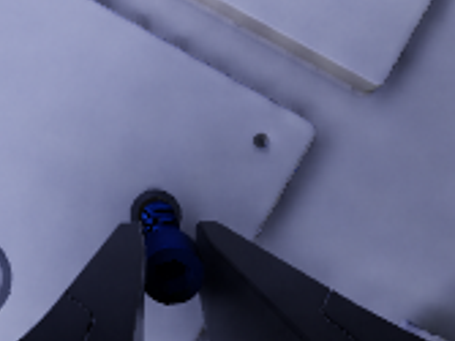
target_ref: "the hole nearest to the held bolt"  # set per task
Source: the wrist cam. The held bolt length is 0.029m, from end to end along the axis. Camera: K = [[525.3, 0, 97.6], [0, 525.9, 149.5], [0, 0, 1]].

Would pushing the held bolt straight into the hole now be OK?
Not yet. Tilt the held bolt's rear end 3° to the left and 22° toward the top of the picture, pivoting on its leading end. Then guide it straight in.

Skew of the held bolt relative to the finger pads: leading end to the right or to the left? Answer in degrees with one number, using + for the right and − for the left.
+1

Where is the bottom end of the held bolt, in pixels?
(158, 215)

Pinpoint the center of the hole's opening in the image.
(155, 215)

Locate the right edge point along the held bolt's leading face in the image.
(175, 215)

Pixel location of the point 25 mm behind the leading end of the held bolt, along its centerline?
(170, 267)

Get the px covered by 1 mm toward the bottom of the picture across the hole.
4.1

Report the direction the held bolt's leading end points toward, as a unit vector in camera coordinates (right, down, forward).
[0.01, -0.29, 0.96]

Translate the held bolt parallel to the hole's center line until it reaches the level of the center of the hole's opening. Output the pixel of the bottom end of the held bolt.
(157, 214)

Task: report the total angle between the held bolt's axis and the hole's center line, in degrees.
22°
